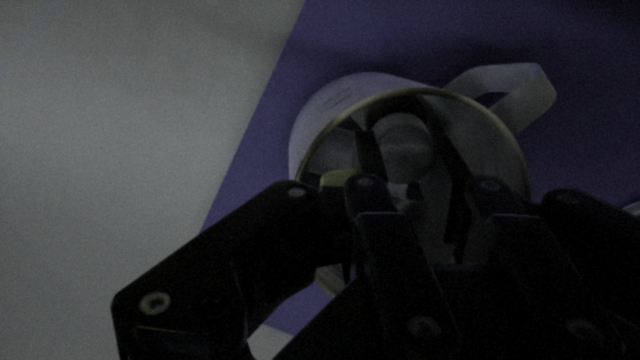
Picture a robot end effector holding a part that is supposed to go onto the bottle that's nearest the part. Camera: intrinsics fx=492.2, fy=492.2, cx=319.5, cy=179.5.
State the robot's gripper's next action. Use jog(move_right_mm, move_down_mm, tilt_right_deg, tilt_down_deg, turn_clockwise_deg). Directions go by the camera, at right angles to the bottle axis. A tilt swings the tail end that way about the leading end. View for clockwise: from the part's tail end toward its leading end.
jog(3.2, -4.7, 3, -13, 0)
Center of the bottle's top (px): [402, 123]
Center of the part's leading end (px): [398, 140]
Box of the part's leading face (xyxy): [367, 112, 428, 167]
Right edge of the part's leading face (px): [428, 141]
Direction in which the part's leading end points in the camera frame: [-0.01, -0.47, 0.88]
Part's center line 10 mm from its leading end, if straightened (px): [404, 146]
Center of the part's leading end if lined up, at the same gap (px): [407, 127]
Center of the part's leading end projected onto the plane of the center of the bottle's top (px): [393, 136]
